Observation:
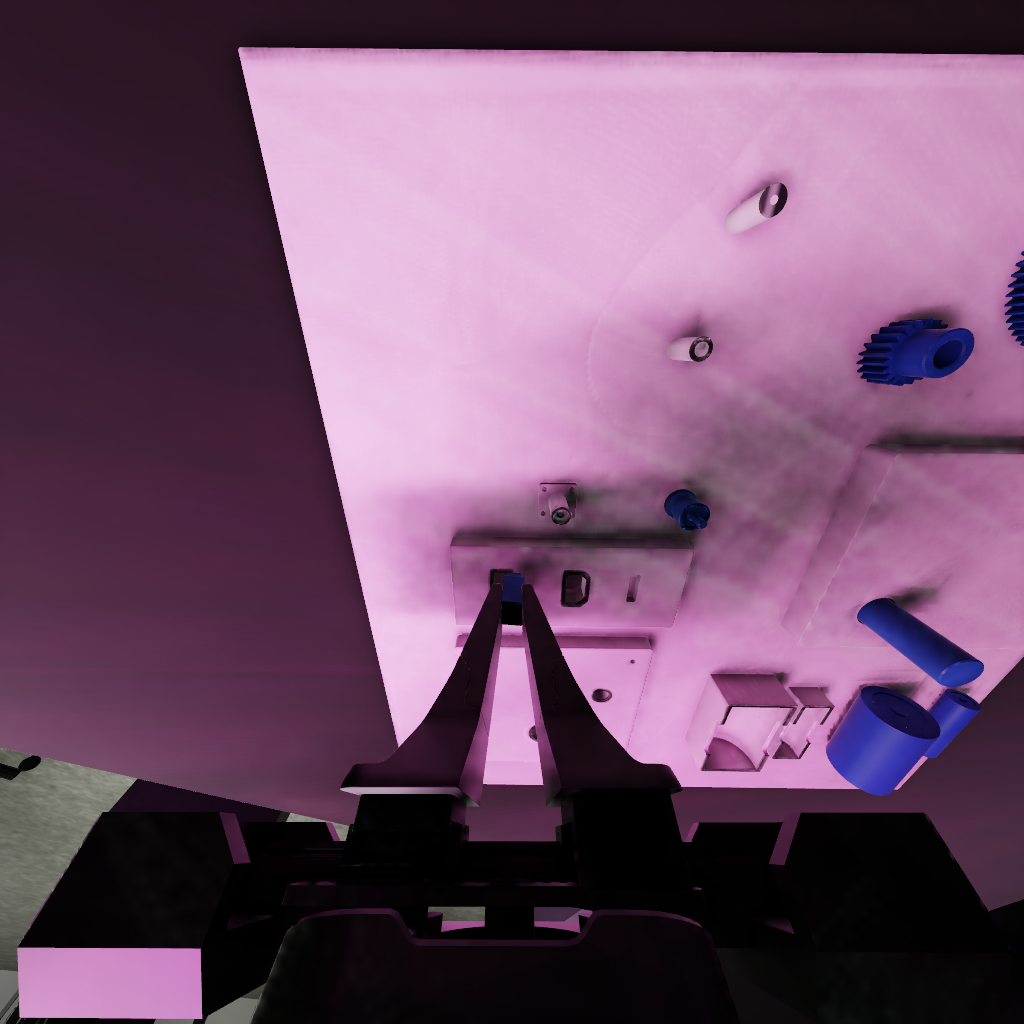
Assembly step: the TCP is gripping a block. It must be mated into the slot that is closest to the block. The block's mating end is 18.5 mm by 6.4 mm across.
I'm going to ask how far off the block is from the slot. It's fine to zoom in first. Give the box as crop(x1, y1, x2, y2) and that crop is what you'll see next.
crop(450, 530, 600, 680)
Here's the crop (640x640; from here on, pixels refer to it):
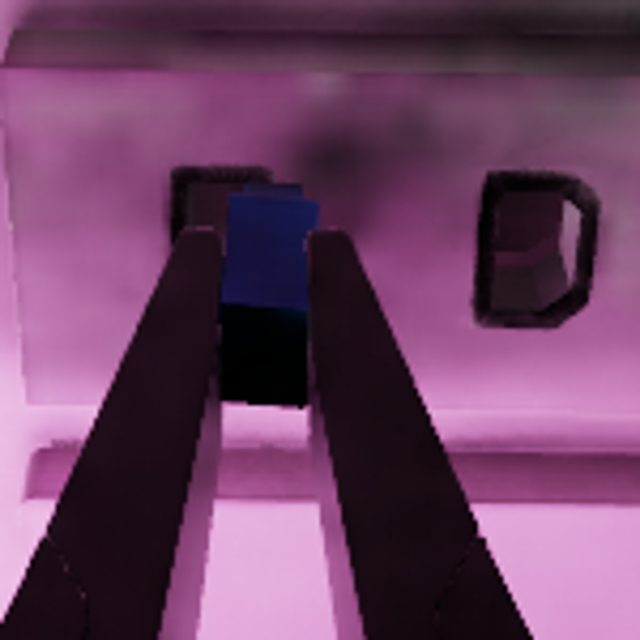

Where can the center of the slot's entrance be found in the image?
(220, 249)

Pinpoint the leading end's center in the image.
(267, 261)

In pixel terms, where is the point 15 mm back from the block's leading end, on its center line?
(265, 311)

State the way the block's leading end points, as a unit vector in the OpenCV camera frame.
[0.02, -0.10, 0.99]

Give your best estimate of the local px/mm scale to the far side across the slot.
6.8

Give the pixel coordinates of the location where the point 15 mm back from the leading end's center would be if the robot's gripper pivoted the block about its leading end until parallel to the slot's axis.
(267, 356)

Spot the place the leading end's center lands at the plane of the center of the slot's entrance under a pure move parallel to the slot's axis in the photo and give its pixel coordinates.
(268, 223)

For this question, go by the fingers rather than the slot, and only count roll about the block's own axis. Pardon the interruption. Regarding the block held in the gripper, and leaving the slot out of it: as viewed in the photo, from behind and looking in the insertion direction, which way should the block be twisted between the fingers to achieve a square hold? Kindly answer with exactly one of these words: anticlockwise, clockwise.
anticlockwise

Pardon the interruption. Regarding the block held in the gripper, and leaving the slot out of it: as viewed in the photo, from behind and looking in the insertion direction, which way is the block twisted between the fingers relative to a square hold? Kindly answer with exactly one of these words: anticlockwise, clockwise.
clockwise

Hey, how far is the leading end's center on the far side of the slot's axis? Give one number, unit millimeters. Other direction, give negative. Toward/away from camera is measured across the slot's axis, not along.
-4

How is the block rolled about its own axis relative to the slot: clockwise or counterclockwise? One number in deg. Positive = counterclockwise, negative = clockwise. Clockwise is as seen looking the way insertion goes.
-4

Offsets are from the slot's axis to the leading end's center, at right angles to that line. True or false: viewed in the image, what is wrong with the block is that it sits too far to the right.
True

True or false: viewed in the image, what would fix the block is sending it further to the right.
False

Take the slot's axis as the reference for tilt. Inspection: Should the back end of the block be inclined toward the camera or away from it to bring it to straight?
The back end should be inclined 20° away from the camera.
